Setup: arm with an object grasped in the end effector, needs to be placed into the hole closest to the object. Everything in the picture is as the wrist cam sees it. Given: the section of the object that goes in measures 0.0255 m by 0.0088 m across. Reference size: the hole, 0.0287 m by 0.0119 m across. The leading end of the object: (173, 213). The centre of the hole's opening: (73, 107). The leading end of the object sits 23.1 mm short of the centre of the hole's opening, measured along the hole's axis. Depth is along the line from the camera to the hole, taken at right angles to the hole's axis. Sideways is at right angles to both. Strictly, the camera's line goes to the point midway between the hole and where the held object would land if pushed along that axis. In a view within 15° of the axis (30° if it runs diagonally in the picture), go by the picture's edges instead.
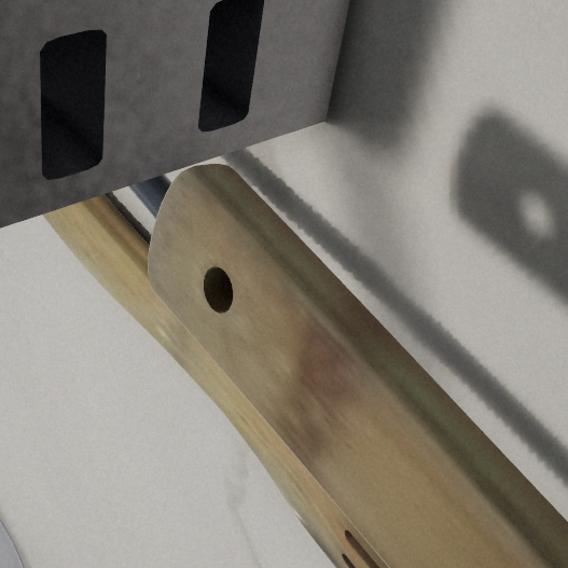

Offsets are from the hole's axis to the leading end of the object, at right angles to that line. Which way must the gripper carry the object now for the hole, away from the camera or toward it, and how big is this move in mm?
Toward the camera, 10 mm.
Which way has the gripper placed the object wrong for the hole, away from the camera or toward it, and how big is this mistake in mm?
Away from the camera, 10 mm.
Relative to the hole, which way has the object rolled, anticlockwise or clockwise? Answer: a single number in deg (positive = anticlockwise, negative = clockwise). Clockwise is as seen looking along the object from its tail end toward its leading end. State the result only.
-13
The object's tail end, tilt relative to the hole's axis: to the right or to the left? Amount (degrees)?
1° left
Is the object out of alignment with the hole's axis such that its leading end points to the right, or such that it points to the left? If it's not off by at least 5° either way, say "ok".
ok
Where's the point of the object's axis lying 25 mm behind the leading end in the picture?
(260, 309)
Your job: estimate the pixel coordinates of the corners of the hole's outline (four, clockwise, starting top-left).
(39, 41), (107, 25), (102, 165), (42, 184)
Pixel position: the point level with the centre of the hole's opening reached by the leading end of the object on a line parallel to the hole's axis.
(101, 137)
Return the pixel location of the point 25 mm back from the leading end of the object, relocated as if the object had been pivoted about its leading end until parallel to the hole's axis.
(262, 308)
